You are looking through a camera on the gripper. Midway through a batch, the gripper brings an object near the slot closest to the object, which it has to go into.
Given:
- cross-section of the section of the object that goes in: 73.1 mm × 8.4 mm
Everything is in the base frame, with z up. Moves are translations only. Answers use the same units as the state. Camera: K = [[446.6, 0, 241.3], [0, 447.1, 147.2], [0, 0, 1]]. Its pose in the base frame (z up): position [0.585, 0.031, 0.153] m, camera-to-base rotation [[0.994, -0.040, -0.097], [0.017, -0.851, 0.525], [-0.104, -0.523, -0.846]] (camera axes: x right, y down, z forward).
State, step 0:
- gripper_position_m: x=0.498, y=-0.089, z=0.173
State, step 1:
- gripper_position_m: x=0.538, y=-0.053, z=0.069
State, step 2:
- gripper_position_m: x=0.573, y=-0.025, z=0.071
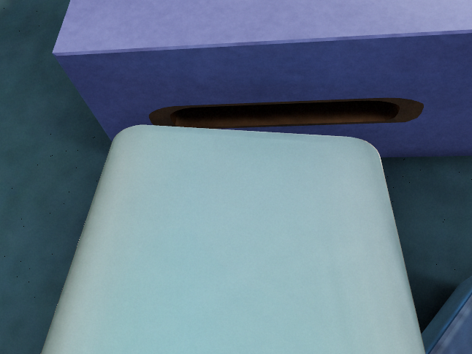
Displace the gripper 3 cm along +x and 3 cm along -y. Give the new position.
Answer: x=0.603, y=-0.055, z=0.071
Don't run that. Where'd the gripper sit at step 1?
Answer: x=0.538, y=-0.053, z=0.069
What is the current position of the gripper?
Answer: x=0.573, y=-0.025, z=0.071
